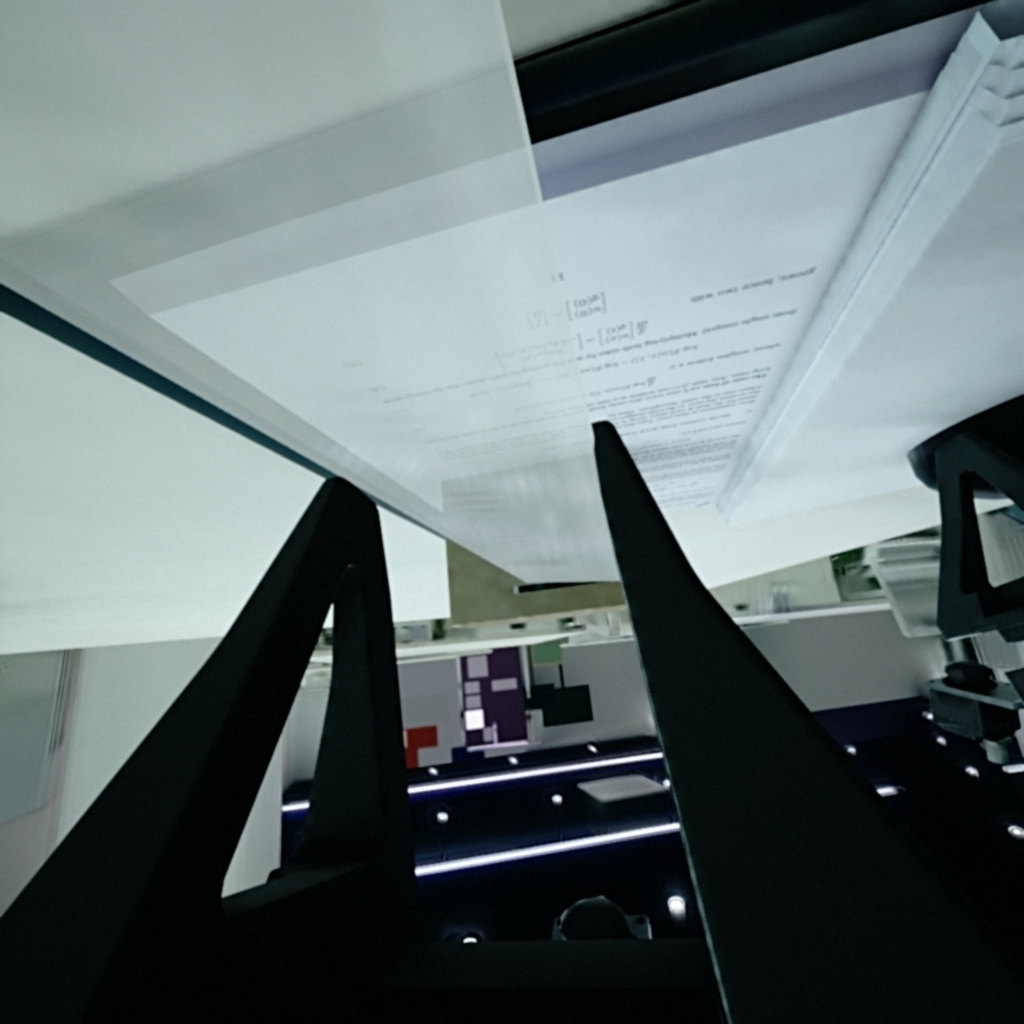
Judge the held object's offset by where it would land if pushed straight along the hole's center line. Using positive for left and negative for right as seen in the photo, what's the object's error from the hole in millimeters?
-4.3 mm

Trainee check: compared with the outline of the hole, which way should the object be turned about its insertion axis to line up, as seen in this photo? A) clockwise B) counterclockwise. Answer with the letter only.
B

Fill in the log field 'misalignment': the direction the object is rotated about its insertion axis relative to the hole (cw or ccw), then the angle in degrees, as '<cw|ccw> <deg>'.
cw 6

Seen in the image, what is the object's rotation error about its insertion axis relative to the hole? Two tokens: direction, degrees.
clockwise 6

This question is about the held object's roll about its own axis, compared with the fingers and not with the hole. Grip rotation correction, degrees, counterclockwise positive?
+7°

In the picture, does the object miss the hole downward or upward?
It misses upward in the picture.
